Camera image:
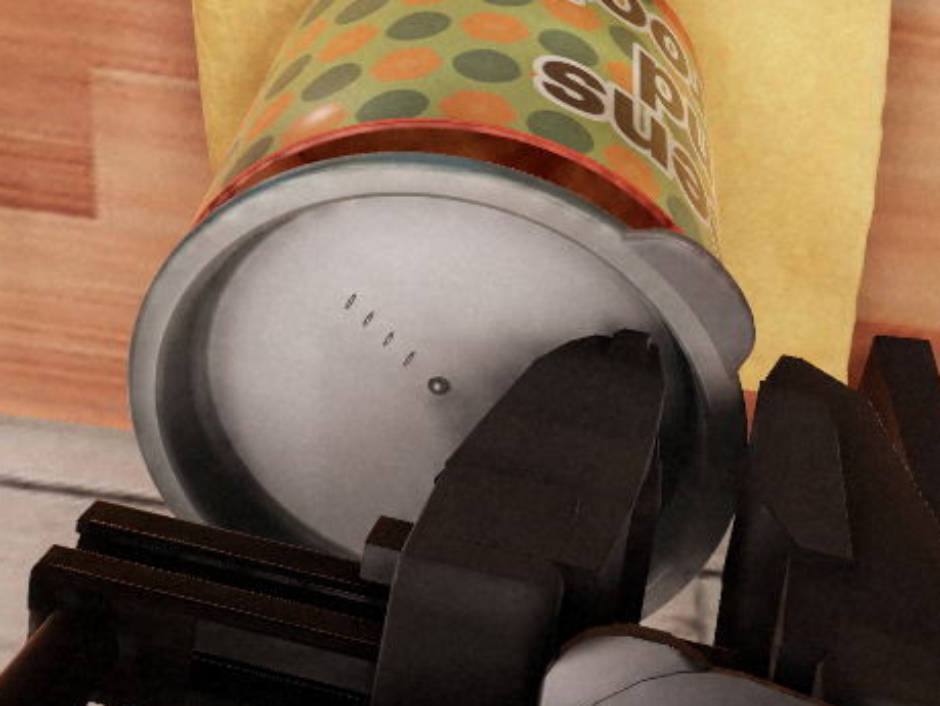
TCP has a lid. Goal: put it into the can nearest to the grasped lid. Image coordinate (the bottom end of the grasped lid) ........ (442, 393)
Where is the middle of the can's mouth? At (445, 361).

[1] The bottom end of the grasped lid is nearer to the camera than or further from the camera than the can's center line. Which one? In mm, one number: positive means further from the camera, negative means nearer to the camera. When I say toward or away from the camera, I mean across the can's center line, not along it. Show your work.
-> Leading end at (442, 393), can at (445, 361)
Gap along the axis ≈ 3.2 mm
Pushed straight in, it lands at (446, 372)
Its miss has a component of 11.0 px further from the camera
Scale that way ≈ 6.78 px/mm
Offset = 11.0 / 6.78 = 1.6 mm
Answer: 1.6

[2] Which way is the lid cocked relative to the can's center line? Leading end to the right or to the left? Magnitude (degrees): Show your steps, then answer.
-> Leading end at (442, 393)
10 mm back along its center line: (423, 458)
If it were straight, that would be at (429, 464)
The difference has a component of 6.5 px to the left
At about 9.73 px/mm, that's 6.5 / 9.73 = 0.7 mm
Its back end leans asin(0.7 / 10) = 4° that way, so its leading end points to the right
Answer: Right, 4 degrees

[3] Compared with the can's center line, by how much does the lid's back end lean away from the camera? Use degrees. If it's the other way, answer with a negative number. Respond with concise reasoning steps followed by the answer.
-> If it were straight, the lid would be seen about 45° from end-on
It's seen about 42° from end-on
Its back end leans 45 - 42 = 3° nearer to the camera, so its leading end points further from the camera
Answer: -3
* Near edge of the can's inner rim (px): (487, 132)
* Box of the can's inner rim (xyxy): [171, 129, 719, 552]
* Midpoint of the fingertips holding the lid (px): (696, 449)
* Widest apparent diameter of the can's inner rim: 553 px
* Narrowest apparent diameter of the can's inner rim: 421 px
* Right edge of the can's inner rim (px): (715, 408)
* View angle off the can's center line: 43 degrees
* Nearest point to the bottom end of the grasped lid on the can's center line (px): (441, 381)
